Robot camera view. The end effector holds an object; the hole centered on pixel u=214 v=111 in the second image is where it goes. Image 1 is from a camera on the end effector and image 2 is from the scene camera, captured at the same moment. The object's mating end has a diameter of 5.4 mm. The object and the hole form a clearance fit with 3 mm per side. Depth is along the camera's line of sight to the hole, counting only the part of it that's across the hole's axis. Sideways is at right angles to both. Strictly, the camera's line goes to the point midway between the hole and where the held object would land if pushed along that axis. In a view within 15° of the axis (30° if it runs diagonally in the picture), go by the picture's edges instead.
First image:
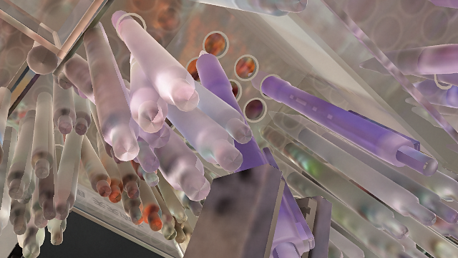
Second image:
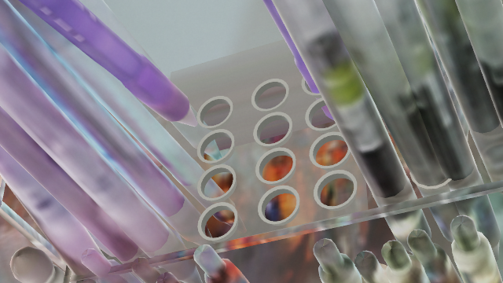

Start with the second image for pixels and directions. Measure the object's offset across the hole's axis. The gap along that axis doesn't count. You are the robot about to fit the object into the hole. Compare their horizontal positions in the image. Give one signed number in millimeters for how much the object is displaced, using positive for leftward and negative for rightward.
+7.7 mm

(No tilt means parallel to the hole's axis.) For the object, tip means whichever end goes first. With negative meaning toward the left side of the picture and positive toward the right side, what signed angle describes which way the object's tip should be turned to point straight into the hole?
-7°

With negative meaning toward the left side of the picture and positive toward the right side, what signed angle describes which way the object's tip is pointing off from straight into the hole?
+7°

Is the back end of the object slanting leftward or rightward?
It slants leftward.

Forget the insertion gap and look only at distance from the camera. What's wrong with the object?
Too close to the camera.

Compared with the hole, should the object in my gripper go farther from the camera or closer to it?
It should go farther from the camera.

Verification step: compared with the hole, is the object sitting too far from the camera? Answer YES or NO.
NO

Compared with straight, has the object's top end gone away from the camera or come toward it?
Toward

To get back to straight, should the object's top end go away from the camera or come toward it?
Away

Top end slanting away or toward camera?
toward
